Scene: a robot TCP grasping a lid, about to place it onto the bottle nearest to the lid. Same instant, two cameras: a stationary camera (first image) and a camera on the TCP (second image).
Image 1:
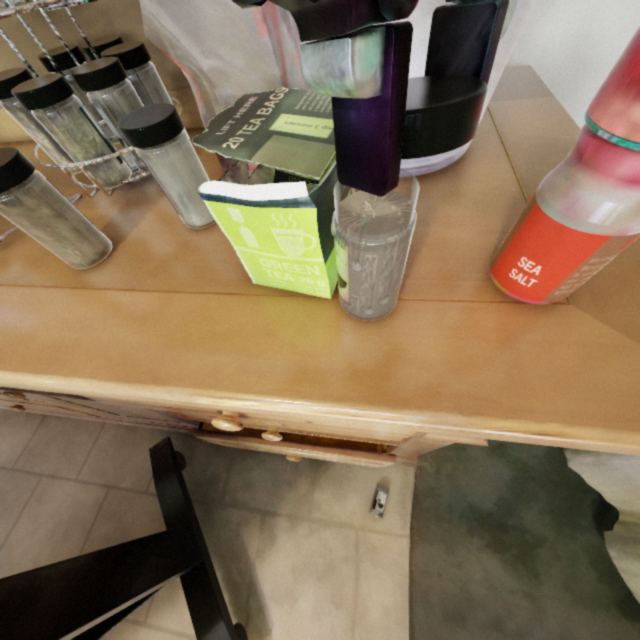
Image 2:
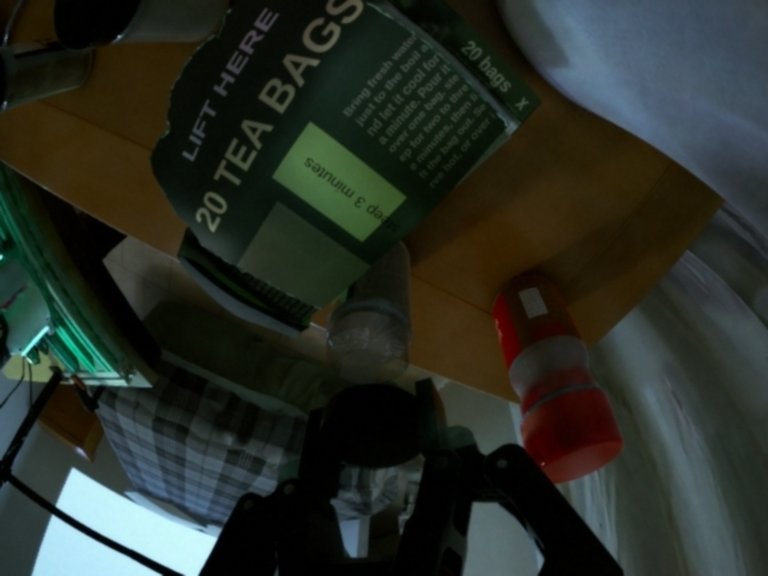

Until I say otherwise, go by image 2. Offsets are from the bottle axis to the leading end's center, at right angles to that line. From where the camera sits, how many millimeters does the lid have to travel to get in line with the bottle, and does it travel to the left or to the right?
6 mm, to the left
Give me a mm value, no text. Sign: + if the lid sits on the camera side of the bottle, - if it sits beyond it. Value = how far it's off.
-11
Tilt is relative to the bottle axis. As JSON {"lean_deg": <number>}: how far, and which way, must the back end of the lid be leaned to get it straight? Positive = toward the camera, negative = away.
{"lean_deg": -8}
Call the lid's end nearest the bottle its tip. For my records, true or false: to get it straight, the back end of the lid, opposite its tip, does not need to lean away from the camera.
False
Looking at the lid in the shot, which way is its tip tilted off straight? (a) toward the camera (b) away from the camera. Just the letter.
b
